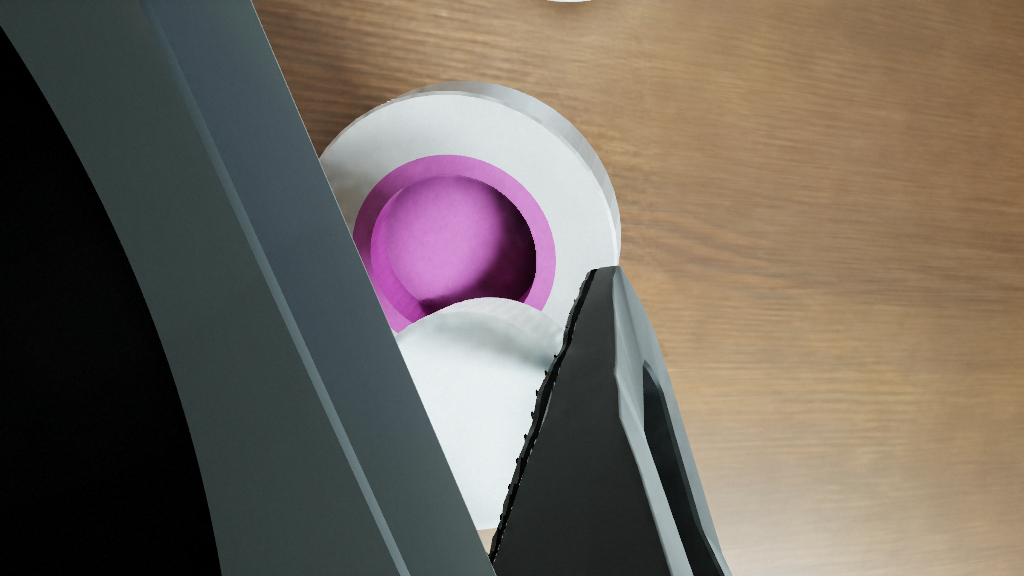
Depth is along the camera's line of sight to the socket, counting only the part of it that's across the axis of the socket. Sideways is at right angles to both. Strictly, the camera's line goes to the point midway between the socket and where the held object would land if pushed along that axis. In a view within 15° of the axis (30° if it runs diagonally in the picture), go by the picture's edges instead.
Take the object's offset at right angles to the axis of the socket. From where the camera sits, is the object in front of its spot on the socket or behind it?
behind
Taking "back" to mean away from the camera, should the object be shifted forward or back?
forward
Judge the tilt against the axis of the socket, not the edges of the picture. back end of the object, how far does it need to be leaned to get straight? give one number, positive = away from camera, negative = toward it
+10°
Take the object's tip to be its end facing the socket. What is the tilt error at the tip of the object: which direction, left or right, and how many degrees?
Right, 10°
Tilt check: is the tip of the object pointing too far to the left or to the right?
right
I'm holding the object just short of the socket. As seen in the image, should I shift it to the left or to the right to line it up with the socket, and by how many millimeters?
To the left, 16.7 mm
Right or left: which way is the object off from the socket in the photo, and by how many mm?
Right, 16.7 mm
